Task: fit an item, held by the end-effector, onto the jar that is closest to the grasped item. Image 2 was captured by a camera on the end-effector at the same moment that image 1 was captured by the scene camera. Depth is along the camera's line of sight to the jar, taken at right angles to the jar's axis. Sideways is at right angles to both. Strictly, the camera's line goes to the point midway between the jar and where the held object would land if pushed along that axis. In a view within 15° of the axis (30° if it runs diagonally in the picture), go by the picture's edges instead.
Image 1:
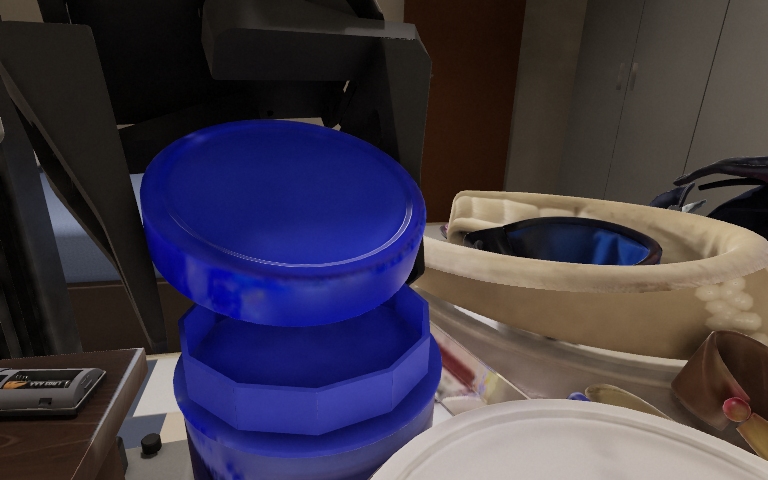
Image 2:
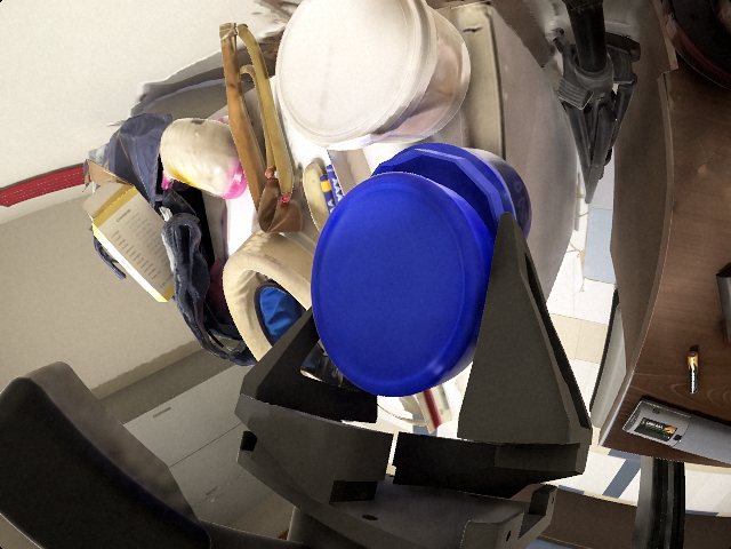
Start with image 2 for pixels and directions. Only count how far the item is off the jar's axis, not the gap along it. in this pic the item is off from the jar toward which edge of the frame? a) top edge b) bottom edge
b
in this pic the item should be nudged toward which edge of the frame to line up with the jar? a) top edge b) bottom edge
a
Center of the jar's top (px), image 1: (310, 310)
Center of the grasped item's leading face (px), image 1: (291, 224)
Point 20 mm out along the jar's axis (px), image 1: (308, 244)
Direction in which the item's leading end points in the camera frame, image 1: [-0.20, 0.76, 0.62]
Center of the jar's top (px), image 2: (419, 235)
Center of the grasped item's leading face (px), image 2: (401, 285)
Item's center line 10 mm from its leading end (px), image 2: (383, 284)
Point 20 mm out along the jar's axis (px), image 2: (392, 247)
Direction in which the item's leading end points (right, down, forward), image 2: [0.71, 0.04, 0.71]
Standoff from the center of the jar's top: 21.6 mm
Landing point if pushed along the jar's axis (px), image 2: (429, 267)
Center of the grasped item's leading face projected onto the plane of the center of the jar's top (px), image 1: (294, 290)
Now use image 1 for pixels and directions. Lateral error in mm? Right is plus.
-4.4 mm
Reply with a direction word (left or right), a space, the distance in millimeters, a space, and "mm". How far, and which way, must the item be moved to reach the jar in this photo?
right 4.4 mm
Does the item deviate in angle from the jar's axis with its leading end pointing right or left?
Left
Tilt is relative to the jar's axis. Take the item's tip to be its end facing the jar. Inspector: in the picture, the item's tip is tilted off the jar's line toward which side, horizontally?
Left
